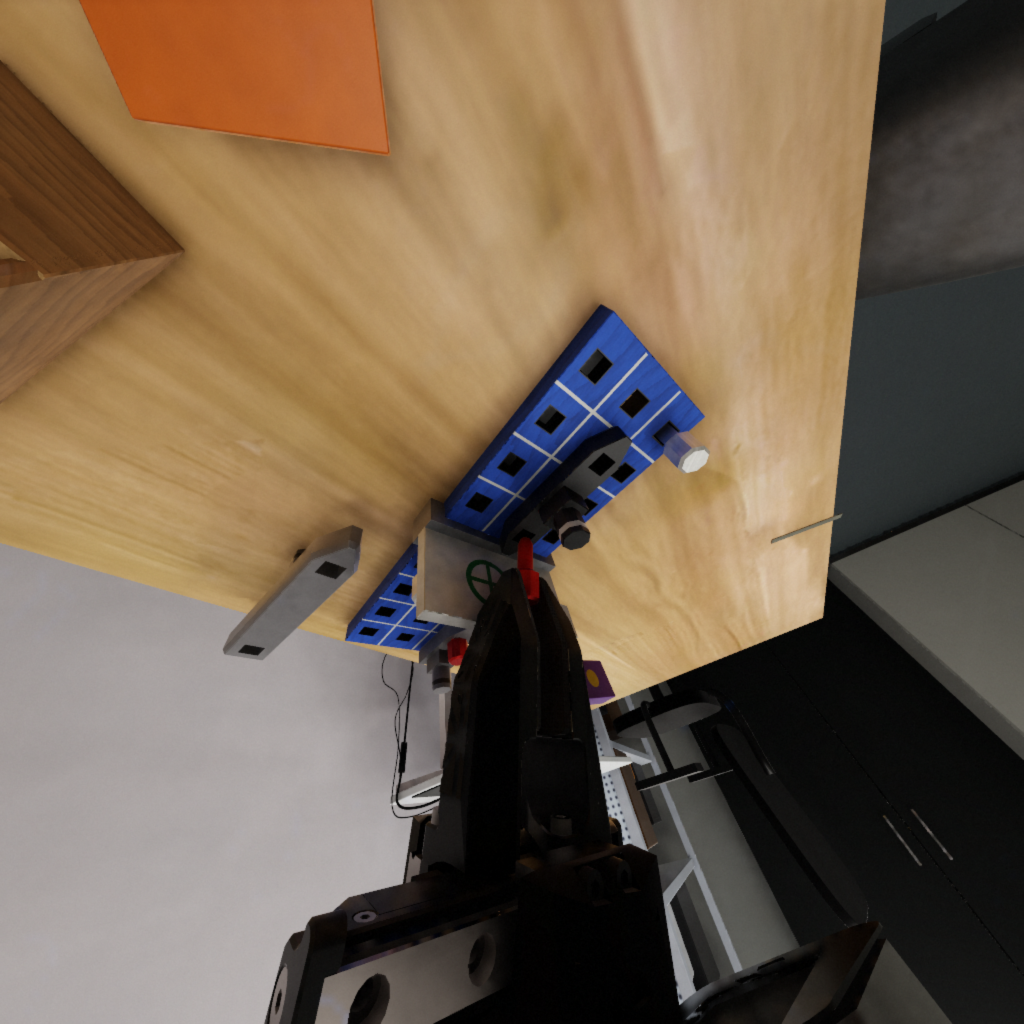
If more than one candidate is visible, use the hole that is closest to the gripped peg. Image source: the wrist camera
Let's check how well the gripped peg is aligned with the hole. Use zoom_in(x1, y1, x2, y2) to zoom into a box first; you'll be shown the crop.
zoom_in(480, 510, 580, 610)
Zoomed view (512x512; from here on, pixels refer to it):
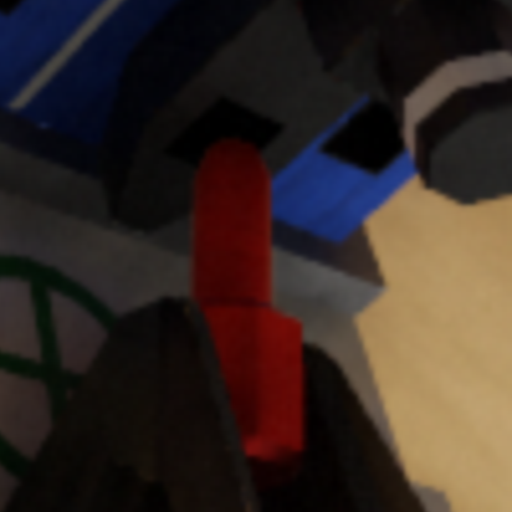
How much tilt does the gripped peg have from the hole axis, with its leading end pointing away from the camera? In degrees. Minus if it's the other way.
-11.6
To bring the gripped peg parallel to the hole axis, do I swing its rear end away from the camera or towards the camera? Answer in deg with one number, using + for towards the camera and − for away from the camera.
+11.6
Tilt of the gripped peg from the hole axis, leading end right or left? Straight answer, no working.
right
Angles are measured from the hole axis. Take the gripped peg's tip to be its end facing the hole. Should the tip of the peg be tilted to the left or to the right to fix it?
The tip should be tilted to the left.
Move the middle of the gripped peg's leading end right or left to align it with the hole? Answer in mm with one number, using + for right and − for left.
-0.4
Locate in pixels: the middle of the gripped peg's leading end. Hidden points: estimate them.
(232, 149)
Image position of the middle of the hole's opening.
(224, 139)
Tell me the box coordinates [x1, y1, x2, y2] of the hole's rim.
[161, 94, 288, 181]
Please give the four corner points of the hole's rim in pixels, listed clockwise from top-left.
(161, 151), (221, 94), (288, 126), (228, 181)
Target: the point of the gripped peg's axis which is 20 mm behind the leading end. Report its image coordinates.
(230, 382)
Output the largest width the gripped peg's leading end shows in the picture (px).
63 px
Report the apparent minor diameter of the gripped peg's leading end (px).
29 px
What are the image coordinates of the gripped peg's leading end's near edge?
(226, 134)
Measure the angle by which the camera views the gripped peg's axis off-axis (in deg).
62.2 degrees
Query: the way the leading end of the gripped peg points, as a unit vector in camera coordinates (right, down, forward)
[0.03, -0.84, 0.54]
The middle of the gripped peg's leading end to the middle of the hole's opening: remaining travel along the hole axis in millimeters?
1.6 mm
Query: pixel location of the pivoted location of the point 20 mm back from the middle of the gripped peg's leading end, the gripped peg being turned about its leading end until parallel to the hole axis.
(291, 347)
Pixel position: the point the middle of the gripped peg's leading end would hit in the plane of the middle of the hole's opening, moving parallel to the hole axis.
(228, 135)
